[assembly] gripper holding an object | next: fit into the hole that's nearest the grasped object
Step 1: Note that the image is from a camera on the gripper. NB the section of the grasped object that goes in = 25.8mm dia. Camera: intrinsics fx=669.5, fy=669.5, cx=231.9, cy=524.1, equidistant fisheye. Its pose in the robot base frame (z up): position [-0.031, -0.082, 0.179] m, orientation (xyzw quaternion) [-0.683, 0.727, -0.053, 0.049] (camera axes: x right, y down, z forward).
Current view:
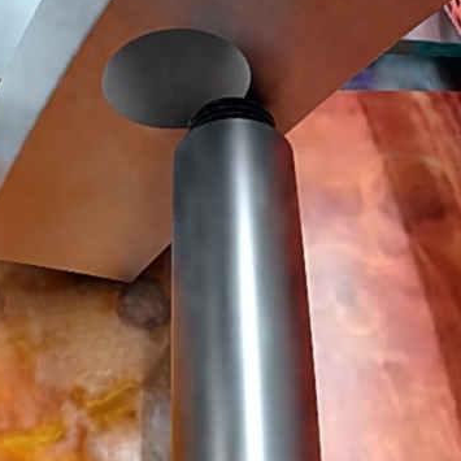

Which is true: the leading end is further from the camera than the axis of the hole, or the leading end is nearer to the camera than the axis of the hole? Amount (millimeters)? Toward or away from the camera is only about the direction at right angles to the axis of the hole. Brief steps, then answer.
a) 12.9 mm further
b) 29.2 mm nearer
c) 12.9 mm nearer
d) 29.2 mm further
Leading end at (231, 123), hole at (176, 82)
Gap along the axis ≈ 2.2 mm
Pushed straight in, it lands at (231, 116)
Its miss has a component of 39.1 px further from the camera
Scale that way ≈ 3.04 px/mm
Offset = 39.1 / 3.04 = 12.9 mm
=> a
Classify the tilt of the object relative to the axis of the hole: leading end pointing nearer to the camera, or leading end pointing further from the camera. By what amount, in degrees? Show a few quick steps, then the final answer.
If it were straight, the object would be seen about 48° from end-on
It's seen about 44° from end-on
Its back end leans 48 - 44 = 4° nearer to the camera, so its leading end points further from the camera
=> 4 degrees further
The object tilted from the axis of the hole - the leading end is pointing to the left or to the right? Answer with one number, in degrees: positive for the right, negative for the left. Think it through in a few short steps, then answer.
Leading end at (231, 123)
50 mm back along its center line: (240, 309)
If it were straight, that would be at (252, 315)
The difference has a component of 12.0 px to the left
At about 5.29 px/mm, that's 12.0 / 5.29 = 2.3 mm
Its back end leans asin(2.3 / 50) = 3° that way, so its leading end points to the right
=> 3
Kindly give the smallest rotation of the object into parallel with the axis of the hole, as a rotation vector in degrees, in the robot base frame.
[0, -3, 3]
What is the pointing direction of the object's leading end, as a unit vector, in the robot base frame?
[1.00, -0.03, -0.05]
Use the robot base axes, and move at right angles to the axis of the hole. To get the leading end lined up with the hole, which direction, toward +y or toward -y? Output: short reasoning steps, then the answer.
Move to the right ≈ -11.2 mm, along [0.02, -1.00, 0.03]
Move further from the camera ≈ -12.9 mm, along [0.00, -0.03, -1.00]
y: -11.2 × -1.0 + -12.9 × -0.03 = 11.6 mm
=> +y
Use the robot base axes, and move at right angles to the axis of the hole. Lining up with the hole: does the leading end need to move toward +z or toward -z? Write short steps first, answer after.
Move to the right ≈ -11.2 mm, along [0.02, -1.00, 0.03]
Move further from the camera ≈ -12.9 mm, along [0.00, -0.03, -1.00]
z: -11.2 × 0.03 + -12.9 × -1.0 = 12.6 mm
=> +z
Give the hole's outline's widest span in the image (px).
148
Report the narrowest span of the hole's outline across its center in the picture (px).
100
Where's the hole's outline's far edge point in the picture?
(182, 128)
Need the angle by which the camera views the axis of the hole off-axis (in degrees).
44
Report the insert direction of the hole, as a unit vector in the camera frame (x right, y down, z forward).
[-0.08, -0.99, 0.14]
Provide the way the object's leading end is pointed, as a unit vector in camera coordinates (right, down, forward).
[-0.03, -0.98, 0.20]
